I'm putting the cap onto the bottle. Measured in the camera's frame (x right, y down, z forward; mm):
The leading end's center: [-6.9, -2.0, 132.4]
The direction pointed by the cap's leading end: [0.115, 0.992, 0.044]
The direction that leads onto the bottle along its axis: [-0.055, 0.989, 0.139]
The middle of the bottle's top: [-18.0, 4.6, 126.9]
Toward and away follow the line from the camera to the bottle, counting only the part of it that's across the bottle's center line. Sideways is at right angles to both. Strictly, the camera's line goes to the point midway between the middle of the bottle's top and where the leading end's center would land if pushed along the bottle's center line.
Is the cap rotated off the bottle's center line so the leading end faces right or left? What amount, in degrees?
right, 9°
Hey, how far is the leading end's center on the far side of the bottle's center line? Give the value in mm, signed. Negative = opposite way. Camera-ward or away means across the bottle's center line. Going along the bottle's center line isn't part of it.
5.4
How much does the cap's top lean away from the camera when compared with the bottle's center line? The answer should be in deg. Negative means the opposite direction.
6
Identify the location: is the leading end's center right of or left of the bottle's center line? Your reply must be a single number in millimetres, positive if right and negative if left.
11.3
